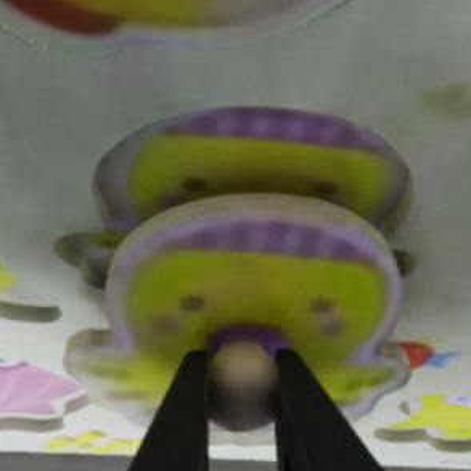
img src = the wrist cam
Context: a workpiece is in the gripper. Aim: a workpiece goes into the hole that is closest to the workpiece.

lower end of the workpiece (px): (244, 330)
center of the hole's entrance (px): (244, 237)
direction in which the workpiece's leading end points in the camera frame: [-0.03, -0.57, 0.82]
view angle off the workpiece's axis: 52°
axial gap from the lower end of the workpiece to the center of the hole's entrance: 9.4 mm
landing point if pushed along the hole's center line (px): (243, 280)
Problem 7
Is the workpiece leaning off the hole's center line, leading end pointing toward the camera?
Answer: no
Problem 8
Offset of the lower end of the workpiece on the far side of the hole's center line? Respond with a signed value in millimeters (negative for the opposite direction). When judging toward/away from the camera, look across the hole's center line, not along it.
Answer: 14.0
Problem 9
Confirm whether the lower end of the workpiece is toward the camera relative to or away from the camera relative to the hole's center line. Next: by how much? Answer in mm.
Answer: 14.0 mm away
